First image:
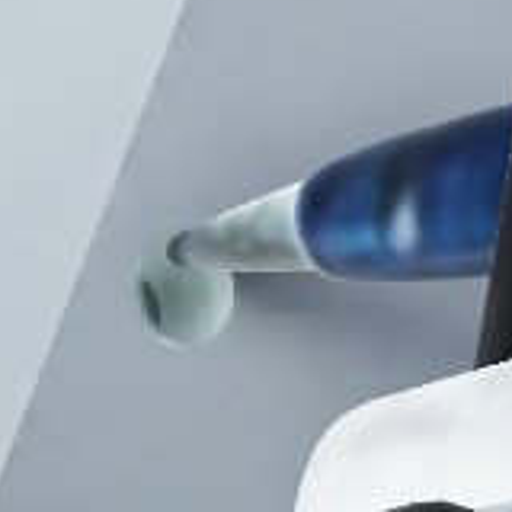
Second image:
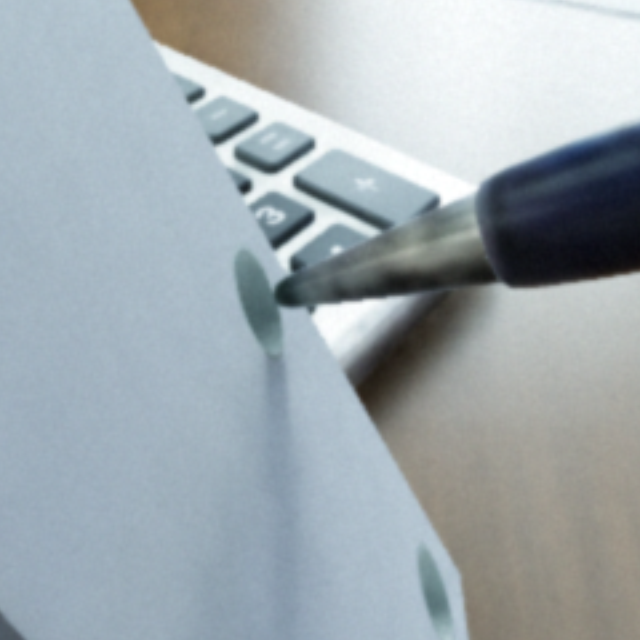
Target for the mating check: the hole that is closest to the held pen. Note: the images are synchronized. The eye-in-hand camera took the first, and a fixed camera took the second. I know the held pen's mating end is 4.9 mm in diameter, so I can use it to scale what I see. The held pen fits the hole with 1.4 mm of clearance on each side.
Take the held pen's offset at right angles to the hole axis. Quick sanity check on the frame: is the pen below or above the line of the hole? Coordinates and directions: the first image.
Above

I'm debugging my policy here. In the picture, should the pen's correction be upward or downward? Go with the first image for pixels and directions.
Downward

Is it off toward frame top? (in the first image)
Yes

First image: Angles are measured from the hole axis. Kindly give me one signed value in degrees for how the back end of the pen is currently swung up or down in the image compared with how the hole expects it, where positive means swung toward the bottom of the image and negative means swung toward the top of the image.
+7.2°

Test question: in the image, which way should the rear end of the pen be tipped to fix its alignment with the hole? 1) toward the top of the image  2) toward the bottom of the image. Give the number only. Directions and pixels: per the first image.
1

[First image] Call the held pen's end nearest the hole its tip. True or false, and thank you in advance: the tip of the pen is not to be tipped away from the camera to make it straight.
False

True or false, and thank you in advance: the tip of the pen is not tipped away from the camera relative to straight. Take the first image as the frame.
True
